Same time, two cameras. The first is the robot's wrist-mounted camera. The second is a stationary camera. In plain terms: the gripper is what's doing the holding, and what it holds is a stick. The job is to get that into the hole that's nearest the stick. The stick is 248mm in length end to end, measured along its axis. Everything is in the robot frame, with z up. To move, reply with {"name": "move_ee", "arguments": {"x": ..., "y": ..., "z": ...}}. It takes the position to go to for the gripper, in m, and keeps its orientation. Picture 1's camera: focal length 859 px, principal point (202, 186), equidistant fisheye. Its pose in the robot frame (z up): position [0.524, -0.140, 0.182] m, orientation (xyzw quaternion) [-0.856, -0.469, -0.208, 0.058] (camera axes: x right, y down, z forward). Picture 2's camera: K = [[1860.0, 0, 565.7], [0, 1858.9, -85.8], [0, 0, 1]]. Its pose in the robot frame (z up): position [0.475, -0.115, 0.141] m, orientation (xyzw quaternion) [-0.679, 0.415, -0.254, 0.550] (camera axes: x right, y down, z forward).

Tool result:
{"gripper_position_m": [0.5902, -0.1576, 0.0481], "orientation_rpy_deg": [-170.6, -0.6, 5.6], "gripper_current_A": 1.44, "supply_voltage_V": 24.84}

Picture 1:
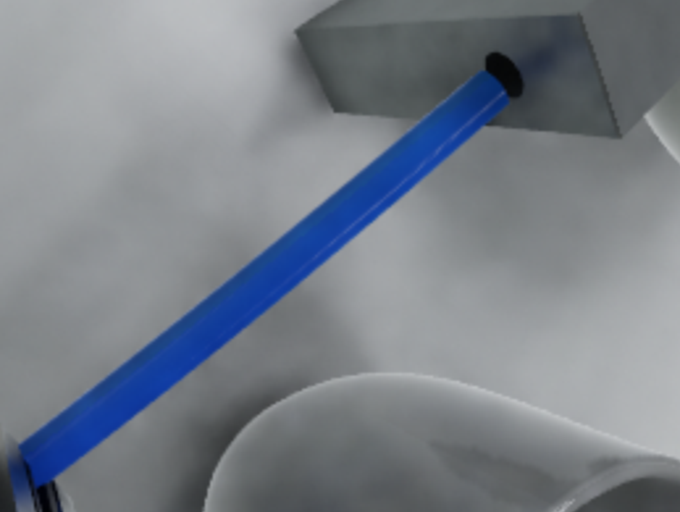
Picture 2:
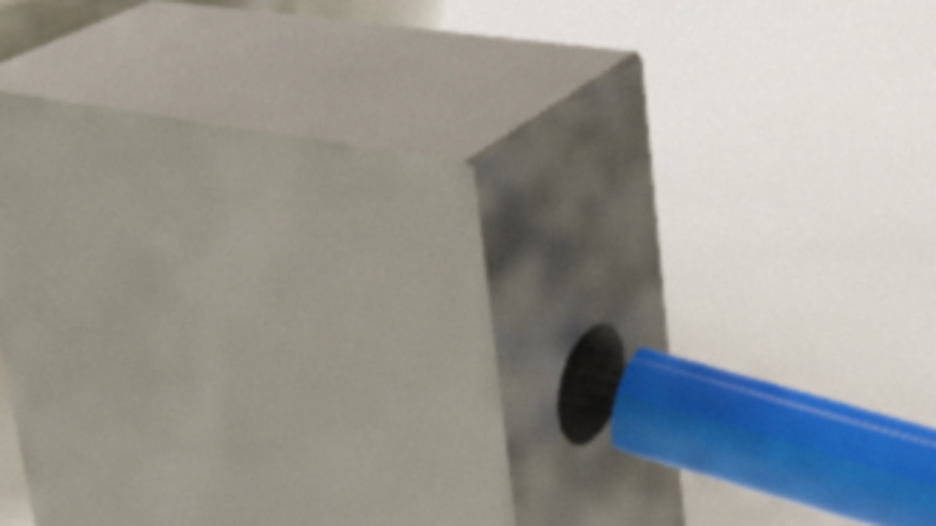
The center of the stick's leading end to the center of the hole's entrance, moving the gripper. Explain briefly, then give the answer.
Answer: Now at [0.5902, -0.1576, 0.0481]
Move by [-0.0012, 0.0024, 0.0013]
x: 0.5902 - 0.0012 = 0.5890
y: -0.1576 + 0.0024 = -0.1552
z: 0.0481 + 0.0013 = 0.0494
Answer: {"name": "move_ee", "arguments": {"x": 0.5890, "y": -0.1552, "z": 0.0494}}
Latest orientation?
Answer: [-170.6, -0.6, 5.6]
